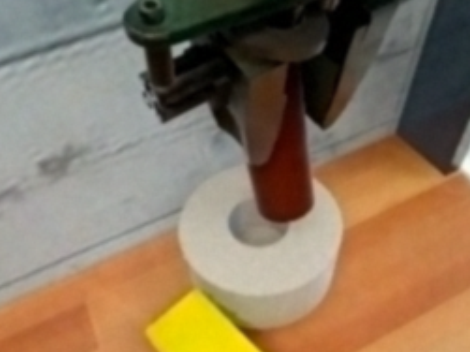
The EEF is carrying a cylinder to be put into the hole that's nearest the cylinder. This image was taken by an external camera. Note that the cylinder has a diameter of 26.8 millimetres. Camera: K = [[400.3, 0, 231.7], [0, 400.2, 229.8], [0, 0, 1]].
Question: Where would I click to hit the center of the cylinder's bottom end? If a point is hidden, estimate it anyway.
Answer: [285, 204]
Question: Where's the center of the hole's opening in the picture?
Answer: [258, 221]
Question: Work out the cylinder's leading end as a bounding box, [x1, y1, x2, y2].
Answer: [257, 186, 314, 223]
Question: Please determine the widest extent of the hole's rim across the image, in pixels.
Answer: 62 px
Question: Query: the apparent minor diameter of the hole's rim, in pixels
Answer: 50 px
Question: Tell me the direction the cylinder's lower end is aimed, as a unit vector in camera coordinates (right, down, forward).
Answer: [0.22, 0.72, 0.65]
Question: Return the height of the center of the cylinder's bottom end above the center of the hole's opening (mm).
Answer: 6 mm
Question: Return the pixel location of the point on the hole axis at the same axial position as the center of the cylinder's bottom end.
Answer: [258, 212]
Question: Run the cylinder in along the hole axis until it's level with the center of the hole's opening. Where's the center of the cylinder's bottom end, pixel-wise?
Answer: [285, 212]
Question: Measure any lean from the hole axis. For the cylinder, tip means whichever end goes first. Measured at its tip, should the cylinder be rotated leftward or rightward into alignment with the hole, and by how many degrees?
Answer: Leftward, 9°
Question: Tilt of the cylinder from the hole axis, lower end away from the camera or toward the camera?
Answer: Toward
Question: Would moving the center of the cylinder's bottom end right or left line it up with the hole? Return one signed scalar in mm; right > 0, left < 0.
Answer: -13
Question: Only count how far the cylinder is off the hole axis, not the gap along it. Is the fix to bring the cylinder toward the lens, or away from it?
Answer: Toward the lens, 5 mm.
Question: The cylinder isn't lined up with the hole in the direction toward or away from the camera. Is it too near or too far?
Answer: Too far
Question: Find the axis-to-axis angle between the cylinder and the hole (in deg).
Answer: 15°
